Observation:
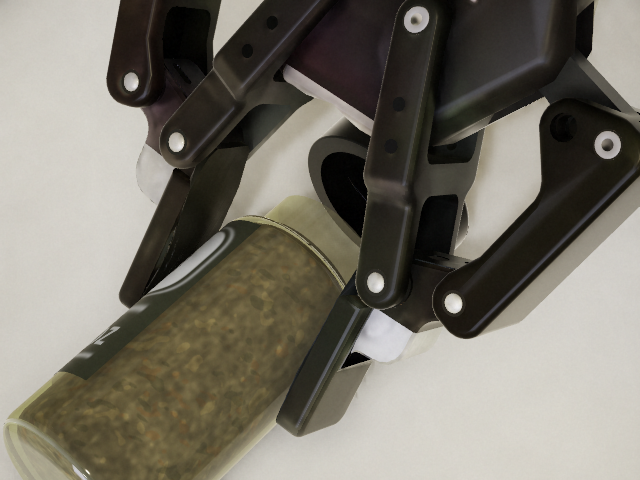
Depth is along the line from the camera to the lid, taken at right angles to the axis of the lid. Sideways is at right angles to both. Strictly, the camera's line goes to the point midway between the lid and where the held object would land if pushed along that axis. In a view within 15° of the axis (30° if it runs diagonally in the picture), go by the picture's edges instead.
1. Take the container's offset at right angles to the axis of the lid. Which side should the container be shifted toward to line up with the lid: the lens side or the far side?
the lens side
